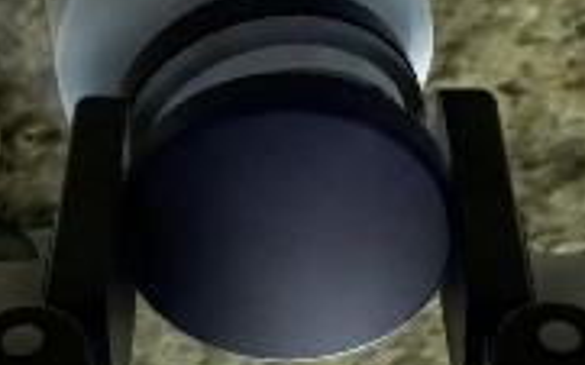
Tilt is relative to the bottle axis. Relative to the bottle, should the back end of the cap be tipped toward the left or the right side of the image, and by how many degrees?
Toward the right side, 10 degrees
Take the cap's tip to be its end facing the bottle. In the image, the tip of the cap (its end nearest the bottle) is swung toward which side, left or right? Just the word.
right
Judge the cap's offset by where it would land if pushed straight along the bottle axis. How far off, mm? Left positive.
1 mm
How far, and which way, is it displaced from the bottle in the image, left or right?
1 mm left
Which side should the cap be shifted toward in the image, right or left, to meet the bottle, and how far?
Right, 1 mm
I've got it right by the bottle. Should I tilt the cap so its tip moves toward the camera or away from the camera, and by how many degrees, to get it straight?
Tip toward the camera, 6°
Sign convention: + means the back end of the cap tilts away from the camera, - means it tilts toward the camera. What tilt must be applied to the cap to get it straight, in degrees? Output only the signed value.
+6
